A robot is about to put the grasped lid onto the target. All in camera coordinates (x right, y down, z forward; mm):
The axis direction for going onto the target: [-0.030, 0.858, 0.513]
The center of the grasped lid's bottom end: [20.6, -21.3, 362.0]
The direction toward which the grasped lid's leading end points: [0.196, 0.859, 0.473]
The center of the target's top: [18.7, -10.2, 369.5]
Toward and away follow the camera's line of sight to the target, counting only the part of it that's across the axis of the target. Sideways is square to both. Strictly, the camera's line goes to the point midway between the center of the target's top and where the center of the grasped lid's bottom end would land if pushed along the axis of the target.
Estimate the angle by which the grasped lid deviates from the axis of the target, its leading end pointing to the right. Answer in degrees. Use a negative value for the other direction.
13
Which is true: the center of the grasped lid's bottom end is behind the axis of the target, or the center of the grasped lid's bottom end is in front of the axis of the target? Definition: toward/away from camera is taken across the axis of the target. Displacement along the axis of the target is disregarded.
In front
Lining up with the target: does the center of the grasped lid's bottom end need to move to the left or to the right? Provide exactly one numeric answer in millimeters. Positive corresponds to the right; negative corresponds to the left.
-1.5
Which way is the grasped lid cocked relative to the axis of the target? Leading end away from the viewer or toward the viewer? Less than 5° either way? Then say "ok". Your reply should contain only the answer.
ok
